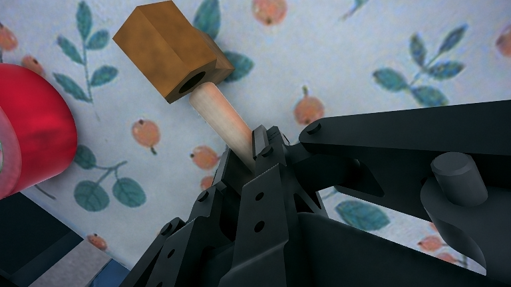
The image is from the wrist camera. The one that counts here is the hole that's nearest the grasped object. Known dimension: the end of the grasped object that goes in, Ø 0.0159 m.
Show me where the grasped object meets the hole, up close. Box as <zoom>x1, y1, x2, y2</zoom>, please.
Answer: <zoom>160, 60, 270, 170</zoom>
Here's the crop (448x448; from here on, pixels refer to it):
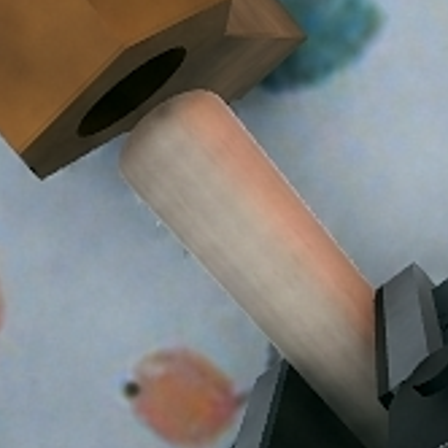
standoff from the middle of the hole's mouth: 3 mm
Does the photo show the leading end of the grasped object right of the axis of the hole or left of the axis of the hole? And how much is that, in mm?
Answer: 0 mm
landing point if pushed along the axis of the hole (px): x=134, y=94
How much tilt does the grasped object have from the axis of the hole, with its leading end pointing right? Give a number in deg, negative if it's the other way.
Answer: -1
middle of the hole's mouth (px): x=132, y=92
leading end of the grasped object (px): x=150, y=113
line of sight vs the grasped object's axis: 87 degrees
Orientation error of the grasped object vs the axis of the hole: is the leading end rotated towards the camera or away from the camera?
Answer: towards
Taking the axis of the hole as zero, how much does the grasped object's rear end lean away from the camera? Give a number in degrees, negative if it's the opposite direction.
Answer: +7
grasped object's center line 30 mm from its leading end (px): x=304, y=293
